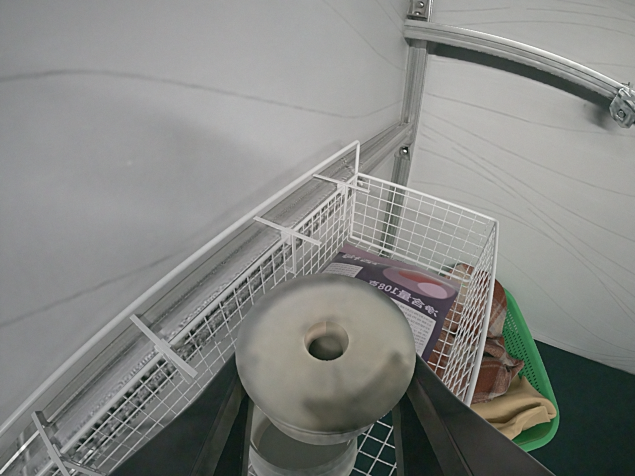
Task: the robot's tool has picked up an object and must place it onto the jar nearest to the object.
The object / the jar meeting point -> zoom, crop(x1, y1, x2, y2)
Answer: crop(190, 176, 490, 476)
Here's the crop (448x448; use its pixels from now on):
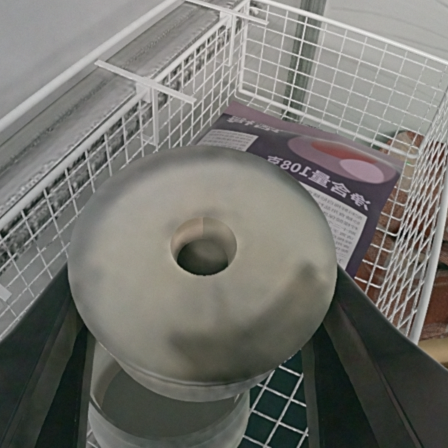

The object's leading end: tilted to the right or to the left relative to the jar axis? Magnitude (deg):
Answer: Right, 1°

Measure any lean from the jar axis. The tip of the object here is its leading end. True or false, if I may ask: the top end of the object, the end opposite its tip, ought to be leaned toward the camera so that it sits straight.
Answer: False

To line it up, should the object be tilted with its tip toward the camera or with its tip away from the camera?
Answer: Tilt it 6° with its tip toward the camera.

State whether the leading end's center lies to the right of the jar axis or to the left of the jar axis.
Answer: Right

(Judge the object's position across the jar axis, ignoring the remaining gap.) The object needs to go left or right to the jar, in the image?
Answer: Left

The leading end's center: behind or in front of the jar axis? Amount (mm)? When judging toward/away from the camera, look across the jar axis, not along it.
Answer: Behind, 10 mm

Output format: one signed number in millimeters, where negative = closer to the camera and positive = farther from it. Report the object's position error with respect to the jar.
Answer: 10
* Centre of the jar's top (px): (163, 358)
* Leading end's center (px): (199, 305)
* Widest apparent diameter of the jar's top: 174 px
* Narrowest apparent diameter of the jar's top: 156 px
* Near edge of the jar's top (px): (163, 442)
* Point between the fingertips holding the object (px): (200, 268)
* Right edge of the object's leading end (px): (296, 300)
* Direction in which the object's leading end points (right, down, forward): [0.00, 0.71, 0.70]
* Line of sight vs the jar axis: 17°
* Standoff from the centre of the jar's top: 13 mm
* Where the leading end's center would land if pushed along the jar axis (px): (197, 323)
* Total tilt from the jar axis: 6°
